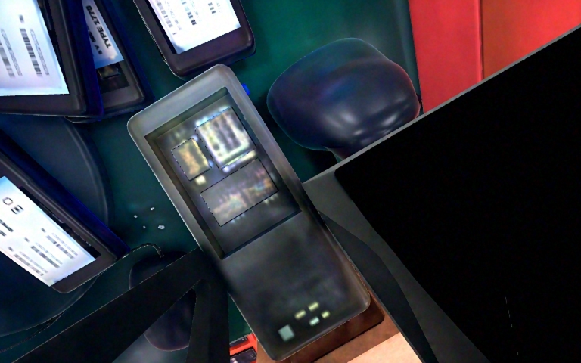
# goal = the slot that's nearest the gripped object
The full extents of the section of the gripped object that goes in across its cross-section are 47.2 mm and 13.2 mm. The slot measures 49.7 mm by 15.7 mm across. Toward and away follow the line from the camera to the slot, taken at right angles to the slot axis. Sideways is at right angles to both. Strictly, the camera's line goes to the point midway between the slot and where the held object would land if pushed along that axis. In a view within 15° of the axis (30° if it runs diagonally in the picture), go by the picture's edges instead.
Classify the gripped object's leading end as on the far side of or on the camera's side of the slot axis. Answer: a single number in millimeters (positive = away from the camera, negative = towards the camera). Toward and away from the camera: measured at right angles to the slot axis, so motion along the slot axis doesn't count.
0
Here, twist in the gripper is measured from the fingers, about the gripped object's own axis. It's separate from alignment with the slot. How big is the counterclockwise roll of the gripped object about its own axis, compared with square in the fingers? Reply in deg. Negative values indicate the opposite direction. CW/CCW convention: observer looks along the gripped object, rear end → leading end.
1
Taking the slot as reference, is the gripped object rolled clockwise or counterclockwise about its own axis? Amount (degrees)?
0 degrees
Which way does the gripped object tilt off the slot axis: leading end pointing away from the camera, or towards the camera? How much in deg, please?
towards, 17 degrees
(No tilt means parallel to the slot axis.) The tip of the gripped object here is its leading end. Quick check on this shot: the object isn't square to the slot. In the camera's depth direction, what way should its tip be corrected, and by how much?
Away from the camera, 17°
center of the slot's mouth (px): [326, 331]
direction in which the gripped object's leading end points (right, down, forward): [0.52, 0.85, 0.01]
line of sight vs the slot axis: 37 degrees
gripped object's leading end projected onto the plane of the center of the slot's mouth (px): [326, 331]
